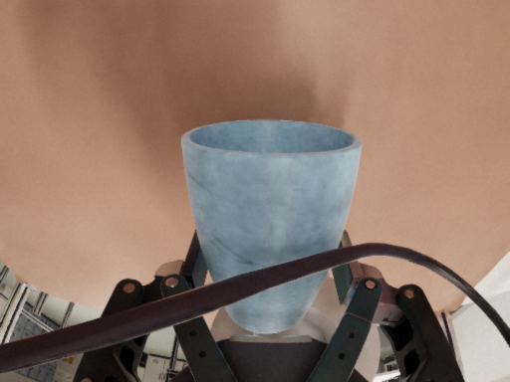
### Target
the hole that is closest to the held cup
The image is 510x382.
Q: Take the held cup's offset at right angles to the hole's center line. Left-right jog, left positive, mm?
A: -28 mm

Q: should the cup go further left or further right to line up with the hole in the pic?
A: further right

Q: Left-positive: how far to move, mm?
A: -28 mm

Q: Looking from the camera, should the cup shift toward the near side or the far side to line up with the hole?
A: Near side

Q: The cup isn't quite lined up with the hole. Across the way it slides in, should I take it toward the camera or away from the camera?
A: toward

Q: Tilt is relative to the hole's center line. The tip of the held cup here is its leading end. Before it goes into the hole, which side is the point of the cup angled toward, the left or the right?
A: It's angled toward the right.

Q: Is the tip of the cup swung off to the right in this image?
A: Yes.

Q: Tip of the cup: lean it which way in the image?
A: Left

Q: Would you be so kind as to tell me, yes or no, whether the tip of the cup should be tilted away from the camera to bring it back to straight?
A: Yes

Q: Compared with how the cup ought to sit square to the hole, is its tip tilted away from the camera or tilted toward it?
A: Toward it
